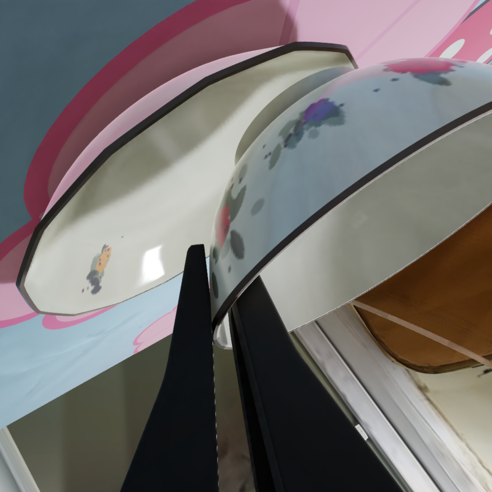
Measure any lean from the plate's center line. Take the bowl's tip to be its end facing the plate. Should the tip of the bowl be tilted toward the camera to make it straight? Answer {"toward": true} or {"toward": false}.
{"toward": true}
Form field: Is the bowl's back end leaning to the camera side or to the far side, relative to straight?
The back end leans 10° to the camera side.
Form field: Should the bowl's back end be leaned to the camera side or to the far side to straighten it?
The back end should be leaned 10° to the far side.
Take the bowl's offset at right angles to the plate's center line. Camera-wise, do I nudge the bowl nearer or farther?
farther
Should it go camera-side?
No.
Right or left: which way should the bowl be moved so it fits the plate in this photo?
left
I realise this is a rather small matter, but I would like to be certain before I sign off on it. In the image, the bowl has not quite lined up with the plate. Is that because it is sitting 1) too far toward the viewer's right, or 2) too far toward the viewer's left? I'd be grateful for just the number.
1
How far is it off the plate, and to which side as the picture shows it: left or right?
33 mm to the right
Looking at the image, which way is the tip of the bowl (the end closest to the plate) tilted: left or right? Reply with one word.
right
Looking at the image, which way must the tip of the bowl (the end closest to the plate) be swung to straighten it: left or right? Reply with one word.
left
